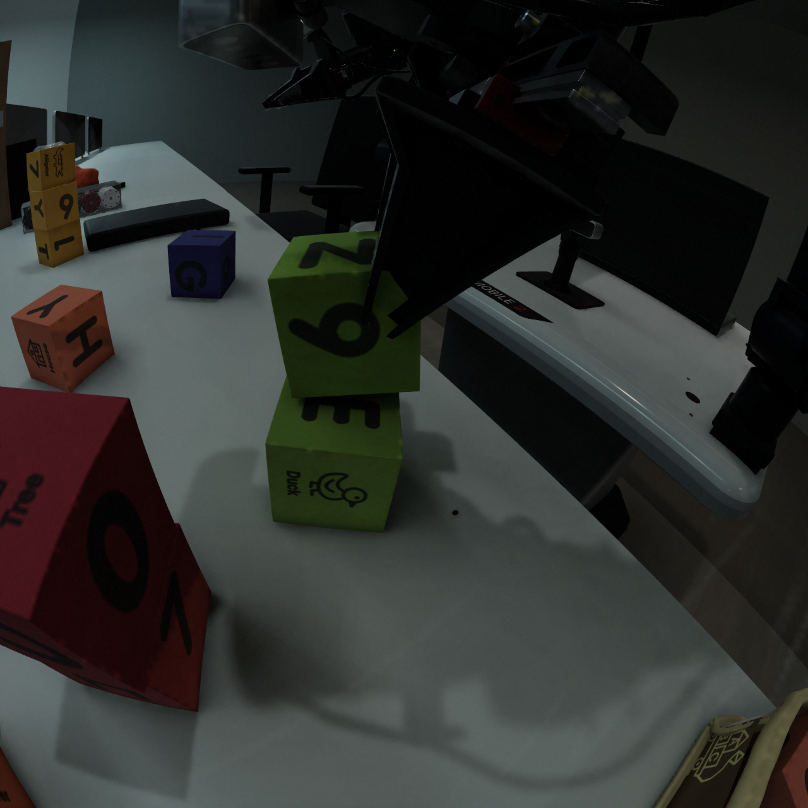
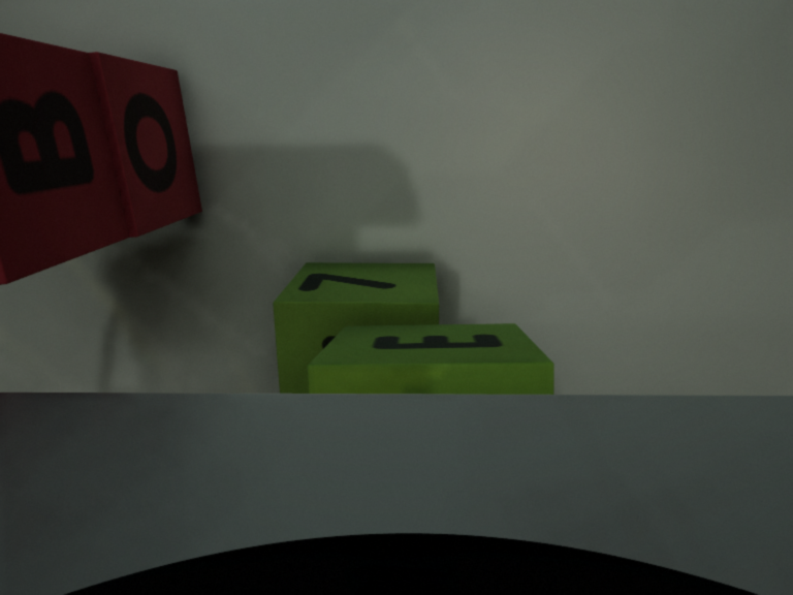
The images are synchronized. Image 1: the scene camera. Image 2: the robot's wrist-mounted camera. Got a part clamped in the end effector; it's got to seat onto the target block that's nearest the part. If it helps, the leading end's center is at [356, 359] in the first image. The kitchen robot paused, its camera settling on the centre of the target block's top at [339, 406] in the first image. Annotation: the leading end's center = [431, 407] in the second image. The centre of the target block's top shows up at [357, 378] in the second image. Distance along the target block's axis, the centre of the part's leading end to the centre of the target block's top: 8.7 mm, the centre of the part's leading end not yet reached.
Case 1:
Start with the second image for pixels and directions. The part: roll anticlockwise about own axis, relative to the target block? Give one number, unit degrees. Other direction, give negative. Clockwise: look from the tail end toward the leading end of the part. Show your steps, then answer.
Across its leading end, its midline runs from [347, 408] to [516, 407]
Matched to the target block, that would run from [347, 404] to [516, 410]
So it's rolled about 2° anticlockwise
Final answer: 2
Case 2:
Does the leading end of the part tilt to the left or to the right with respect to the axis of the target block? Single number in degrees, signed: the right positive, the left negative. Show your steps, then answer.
Leading end at [431, 407]
10 mm back along its center line: [431, 418]
If it were straight, that would be at [431, 425]
The difference has a component of 1.5 px to the left
At about 3.63 px/mm, that's 1.5 / 3.63 = 0.4 mm
Its tail end leans asin(0.4 / 10) = 2° that way, so its leading end points to the right
Final answer: 2
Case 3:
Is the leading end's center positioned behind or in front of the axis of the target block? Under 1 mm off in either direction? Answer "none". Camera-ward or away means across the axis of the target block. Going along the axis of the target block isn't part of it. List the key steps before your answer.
The second image: leading end at [431, 407], target block at [357, 378]
The first image: leading end at [356, 359], target block at [339, 406]
Let g be the gap along the axis, d the offset away from the second image's camera, and s the offset to the right in the second image
s ≈ 22.8 mm
In the second image it looks 3.2 mm out along the axis: 0.45 g + 0.88 d - 0.13 s = 3.2
In the first image it looks 20.9 mm out along the axis: 0.77 g - 0.07 d + 0.63 s = 20.9
Solving: g = 8.7 mm, d = 2.5 mm
Final answer: Behind
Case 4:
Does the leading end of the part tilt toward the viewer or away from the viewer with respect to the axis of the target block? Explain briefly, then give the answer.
If it were straight, the part would be seen about 29° from end-on
It's seen about 18° from end-on
Its tail end leans 29 - 18 = 11° toward the viewer, so its leading end points away from the viewer
Final answer: Away
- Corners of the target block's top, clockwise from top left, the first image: [289, 365], [399, 378], [402, 459], [263, 442]
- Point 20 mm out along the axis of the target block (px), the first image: [343, 364]
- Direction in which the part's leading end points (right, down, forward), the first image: [0.01, 0.77, 0.64]
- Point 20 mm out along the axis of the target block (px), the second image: [349, 410]
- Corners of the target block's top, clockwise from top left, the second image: [272, 300], [440, 303], [436, 451], [282, 446]
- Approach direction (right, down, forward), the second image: [0.04, -0.30, 0.95]
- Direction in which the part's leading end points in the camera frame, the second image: [0.06, -0.11, 0.99]
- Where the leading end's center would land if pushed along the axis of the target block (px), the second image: [430, 393]
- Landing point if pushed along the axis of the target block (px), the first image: [354, 376]
